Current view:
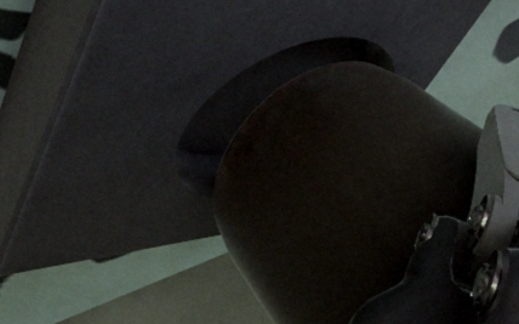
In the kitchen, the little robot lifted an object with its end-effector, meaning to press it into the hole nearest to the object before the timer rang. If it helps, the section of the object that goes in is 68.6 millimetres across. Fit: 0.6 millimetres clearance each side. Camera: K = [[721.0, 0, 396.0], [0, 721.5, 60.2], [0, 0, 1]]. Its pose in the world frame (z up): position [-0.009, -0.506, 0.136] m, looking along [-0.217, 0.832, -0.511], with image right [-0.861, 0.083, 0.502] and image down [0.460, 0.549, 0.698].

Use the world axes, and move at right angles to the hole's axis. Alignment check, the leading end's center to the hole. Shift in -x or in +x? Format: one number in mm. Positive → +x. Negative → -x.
0.3
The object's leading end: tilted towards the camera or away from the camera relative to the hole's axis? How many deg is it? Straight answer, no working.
Away, 11°
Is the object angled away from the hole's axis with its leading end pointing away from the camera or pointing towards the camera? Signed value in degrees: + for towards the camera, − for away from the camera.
-11
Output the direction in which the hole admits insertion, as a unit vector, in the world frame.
[0.00, 0.00, -1.00]
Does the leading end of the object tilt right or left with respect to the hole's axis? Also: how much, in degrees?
Left, 12°
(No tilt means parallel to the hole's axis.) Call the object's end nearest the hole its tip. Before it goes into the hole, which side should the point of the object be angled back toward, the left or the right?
It should be angled back toward the right.
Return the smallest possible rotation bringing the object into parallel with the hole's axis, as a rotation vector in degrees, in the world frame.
[-12, 11, 0]
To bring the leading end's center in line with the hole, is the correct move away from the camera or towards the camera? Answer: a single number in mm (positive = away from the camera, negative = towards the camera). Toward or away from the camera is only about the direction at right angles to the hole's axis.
0.3
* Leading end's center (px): [312, 157]
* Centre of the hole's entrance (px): [292, 124]
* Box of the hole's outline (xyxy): [176, 37, 394, 199]
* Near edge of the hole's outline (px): [256, 62]
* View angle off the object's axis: 52°
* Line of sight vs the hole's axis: 59°
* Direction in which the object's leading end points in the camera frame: [-0.63, -0.47, 0.62]
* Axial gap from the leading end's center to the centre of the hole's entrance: 13.1 mm
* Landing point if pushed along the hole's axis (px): [293, 122]
